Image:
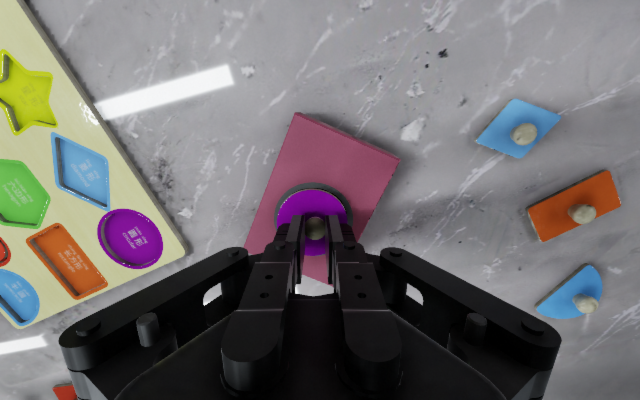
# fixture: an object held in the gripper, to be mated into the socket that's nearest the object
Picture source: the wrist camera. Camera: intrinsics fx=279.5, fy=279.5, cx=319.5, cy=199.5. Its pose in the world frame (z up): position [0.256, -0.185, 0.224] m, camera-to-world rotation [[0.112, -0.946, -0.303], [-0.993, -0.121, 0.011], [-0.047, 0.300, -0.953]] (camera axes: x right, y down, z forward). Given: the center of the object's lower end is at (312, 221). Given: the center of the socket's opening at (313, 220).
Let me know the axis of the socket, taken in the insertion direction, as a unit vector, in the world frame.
[0.00, 0.00, -1.00]

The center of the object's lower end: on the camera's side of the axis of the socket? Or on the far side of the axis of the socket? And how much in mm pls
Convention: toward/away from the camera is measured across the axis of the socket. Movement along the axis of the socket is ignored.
Camera's side, 1.2 mm

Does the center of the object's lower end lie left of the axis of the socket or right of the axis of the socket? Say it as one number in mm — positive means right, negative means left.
-0.5

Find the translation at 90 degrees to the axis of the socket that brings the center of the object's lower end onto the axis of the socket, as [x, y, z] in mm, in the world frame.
[-1.2, -0.4, 0.0]

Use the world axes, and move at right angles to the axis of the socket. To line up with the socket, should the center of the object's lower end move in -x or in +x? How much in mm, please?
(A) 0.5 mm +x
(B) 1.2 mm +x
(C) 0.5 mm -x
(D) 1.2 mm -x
D

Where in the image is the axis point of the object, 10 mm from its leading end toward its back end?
(311, 228)

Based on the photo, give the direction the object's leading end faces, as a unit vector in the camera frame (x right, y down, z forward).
[-0.01, -0.29, 0.96]

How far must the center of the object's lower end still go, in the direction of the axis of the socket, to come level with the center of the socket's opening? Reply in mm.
5.1 mm

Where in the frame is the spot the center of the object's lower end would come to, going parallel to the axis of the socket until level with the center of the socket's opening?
(312, 218)
